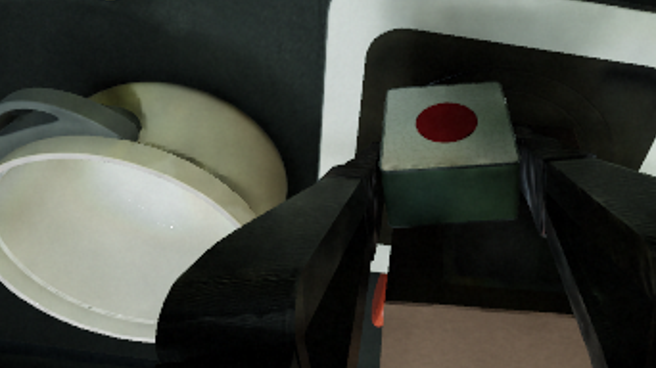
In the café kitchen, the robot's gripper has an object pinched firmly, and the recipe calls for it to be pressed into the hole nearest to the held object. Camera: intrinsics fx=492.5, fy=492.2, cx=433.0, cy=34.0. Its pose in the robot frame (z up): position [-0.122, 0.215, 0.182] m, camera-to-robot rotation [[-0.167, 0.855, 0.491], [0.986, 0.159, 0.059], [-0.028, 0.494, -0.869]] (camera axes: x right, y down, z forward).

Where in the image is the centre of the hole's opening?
(515, 220)
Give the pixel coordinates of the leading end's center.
(449, 175)
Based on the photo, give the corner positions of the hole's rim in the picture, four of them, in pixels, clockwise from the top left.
(451, 168), (564, 177), (595, 286), (452, 275)
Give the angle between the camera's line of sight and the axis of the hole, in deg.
41.8
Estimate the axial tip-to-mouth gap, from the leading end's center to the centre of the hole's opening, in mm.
4.3
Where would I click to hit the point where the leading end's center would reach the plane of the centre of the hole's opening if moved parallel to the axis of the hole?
(448, 185)
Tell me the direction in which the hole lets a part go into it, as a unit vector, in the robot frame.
[1.00, 0.08, 0.00]
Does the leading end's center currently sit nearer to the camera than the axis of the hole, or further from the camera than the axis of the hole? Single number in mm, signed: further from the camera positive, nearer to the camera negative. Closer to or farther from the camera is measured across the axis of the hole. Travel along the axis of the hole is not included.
7.5
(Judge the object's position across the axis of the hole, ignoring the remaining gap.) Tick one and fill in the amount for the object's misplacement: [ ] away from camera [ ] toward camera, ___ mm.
Away from camera, 7.5 mm
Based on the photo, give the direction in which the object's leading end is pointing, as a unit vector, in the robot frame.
[0.97, 0.23, 0.01]
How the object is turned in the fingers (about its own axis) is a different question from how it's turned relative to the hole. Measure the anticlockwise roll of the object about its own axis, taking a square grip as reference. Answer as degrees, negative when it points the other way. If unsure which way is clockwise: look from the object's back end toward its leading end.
-0.7
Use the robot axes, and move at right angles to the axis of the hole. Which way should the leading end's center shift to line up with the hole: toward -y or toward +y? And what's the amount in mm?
20.0 mm +y
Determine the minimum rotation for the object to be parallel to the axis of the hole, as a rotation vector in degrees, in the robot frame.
[0, 0, -9]
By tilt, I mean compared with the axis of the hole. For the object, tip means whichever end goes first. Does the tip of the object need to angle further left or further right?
Further left
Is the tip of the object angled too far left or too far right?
Too far right
